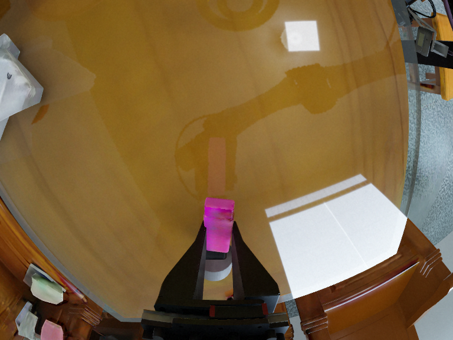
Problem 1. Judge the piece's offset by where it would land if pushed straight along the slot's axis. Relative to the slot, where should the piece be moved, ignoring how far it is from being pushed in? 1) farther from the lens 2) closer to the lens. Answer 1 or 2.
2
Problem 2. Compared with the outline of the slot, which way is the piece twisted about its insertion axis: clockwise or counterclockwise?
It's twisted clockwise.
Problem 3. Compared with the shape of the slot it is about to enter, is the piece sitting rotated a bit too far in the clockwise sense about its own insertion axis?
Yes
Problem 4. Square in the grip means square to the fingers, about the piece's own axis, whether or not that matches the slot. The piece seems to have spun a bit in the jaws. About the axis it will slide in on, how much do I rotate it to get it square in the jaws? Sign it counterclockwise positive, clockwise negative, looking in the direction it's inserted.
6°
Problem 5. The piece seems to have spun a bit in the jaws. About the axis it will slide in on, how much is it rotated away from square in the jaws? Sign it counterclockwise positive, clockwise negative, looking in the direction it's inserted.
-6°
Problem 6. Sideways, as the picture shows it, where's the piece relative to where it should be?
Too far right
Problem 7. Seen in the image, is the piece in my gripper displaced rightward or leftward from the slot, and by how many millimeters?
Rightward, 3.5 mm
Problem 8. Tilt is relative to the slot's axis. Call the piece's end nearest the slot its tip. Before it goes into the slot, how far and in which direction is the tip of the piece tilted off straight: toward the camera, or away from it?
2° away from the camera
